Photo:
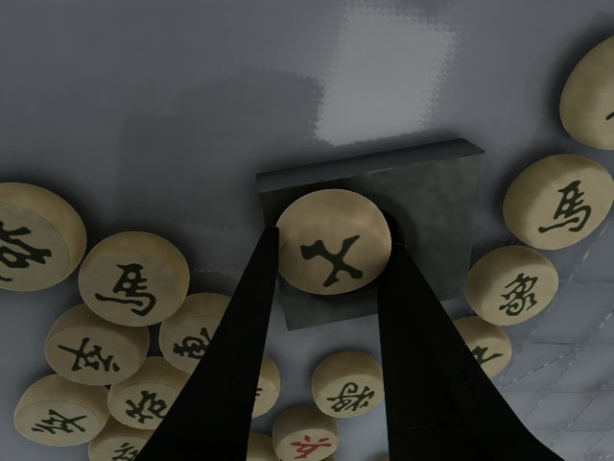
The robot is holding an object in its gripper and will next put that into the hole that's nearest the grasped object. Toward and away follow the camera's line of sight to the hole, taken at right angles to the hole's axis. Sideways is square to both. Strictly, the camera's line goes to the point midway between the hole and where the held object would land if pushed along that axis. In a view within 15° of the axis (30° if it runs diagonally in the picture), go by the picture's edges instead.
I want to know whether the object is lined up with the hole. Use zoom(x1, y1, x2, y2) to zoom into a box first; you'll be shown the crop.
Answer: zoom(150, 60, 490, 400)
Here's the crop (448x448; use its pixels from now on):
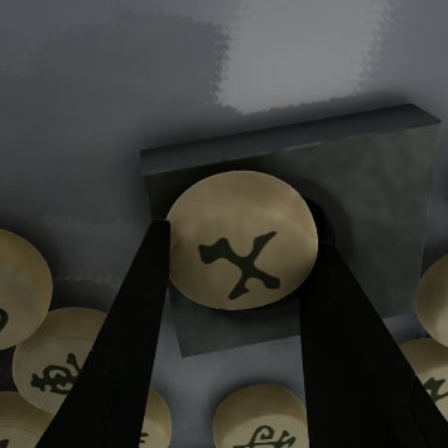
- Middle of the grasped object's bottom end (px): x=235, y=225
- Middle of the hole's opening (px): x=267, y=255
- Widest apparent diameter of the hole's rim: 142 px
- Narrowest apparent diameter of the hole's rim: 113 px
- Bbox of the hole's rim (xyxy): [197, 191, 335, 310]
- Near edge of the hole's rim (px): x=245, y=198
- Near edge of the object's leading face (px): x=211, y=172
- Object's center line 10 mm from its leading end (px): x=240, y=254
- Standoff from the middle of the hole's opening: 4.5 mm
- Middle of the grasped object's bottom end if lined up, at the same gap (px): x=271, y=264
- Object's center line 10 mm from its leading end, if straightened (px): x=243, y=247
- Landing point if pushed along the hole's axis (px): x=232, y=216
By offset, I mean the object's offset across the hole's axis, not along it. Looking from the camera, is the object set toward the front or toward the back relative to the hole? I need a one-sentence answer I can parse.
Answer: It is set toward the front.
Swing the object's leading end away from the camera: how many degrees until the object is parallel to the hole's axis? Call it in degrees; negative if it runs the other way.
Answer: 10
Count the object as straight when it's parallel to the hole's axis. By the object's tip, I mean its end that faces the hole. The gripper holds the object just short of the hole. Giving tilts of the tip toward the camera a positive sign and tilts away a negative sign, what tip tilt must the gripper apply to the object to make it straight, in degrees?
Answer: -10°
